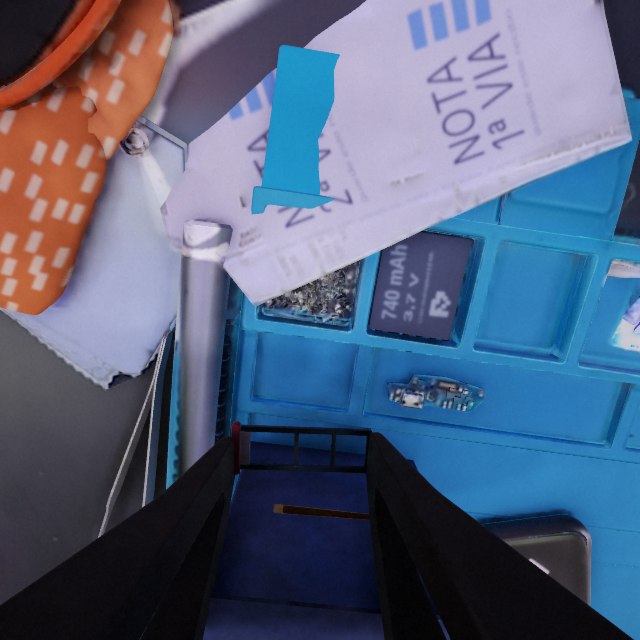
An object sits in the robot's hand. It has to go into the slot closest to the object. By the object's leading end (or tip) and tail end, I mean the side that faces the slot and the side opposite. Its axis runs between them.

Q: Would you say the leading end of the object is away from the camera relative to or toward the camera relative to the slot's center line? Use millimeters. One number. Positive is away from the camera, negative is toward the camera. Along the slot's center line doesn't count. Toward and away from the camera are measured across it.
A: -8.3
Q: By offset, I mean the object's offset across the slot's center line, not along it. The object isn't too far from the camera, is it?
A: No, it isn't.
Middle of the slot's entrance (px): (346, 515)
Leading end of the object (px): (300, 475)
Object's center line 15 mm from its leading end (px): (302, 429)
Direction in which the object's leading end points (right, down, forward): [-0.05, 0.98, 0.20]
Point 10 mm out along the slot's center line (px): (350, 489)
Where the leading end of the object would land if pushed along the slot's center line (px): (293, 524)
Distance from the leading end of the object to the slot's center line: 18.2 mm
